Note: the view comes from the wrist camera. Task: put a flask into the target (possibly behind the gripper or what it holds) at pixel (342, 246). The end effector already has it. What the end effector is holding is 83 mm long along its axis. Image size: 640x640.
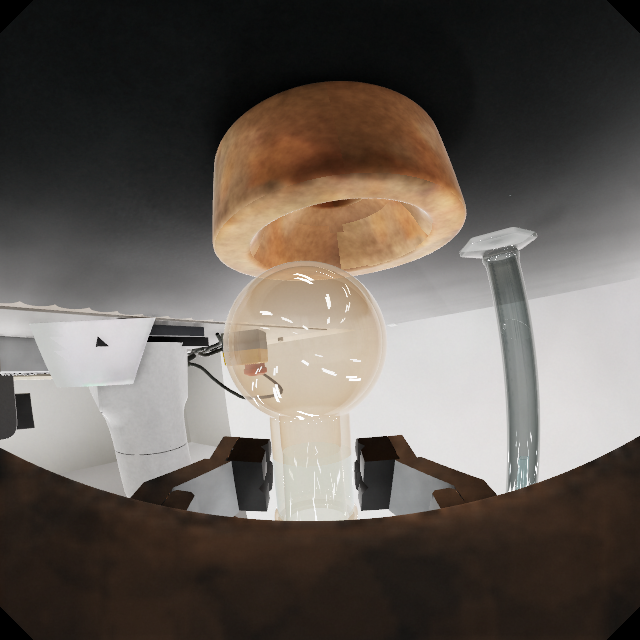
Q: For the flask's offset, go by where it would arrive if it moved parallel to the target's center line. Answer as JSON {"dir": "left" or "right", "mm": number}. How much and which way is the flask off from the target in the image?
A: {"dir": "left", "mm": 13.4}

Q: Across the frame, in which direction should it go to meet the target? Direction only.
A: right

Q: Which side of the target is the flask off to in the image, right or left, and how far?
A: Left, 13.4 mm

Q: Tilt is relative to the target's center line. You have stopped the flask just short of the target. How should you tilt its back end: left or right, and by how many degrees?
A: Right, 3.8°

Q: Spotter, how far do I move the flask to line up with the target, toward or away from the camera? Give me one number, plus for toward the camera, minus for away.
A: +2.1 mm

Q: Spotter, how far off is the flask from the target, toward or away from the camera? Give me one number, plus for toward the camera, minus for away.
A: -2.1 mm

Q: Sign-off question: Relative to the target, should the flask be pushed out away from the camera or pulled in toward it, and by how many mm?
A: In toward the camera, 2.1 mm
